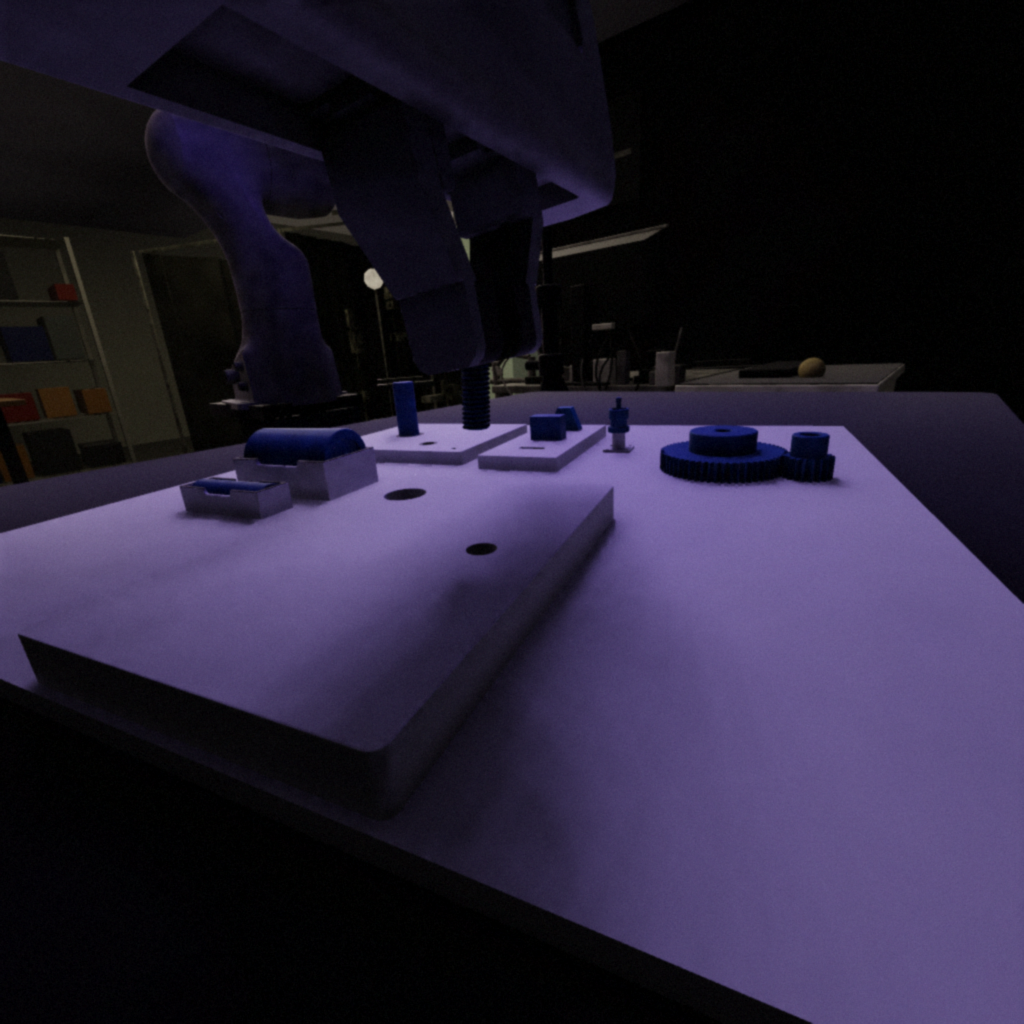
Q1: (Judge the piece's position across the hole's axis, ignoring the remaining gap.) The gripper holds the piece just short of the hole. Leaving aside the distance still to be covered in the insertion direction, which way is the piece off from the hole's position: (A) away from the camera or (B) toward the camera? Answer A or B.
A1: A
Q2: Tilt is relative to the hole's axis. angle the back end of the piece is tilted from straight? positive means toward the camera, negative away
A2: +3.8°
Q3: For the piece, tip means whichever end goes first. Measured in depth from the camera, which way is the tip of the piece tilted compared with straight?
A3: Away from the camera
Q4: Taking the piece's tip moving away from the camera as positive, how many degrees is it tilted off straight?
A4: 3.8°
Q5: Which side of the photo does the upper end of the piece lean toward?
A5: The right.
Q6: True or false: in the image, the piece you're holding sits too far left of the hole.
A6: False
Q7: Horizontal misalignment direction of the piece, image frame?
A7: right
